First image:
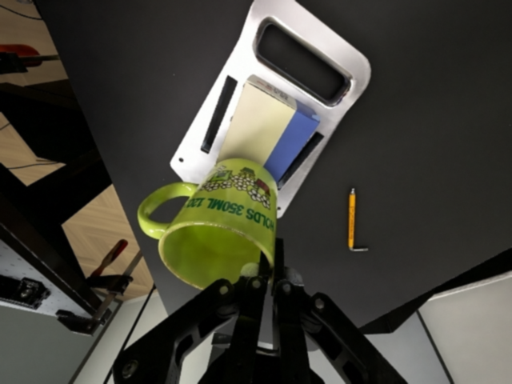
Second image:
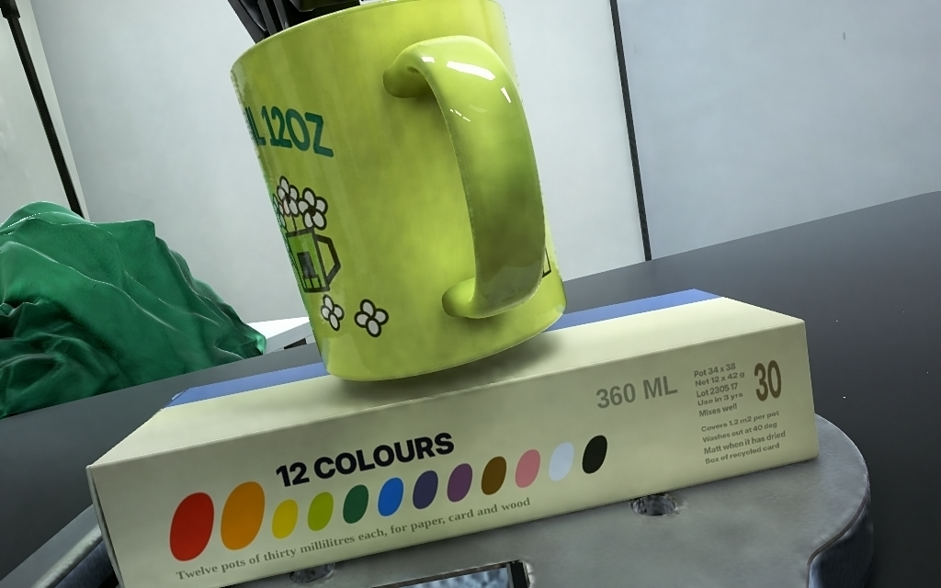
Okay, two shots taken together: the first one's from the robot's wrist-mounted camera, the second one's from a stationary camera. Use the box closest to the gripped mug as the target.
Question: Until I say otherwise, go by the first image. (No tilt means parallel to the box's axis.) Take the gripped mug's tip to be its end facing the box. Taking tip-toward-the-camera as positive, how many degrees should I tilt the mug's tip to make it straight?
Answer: 4 degrees

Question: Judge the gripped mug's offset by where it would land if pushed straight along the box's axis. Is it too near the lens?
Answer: No

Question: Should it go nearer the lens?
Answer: Yes

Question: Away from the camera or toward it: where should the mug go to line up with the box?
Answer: Toward it

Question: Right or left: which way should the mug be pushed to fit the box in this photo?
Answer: It should be pushed to the left.
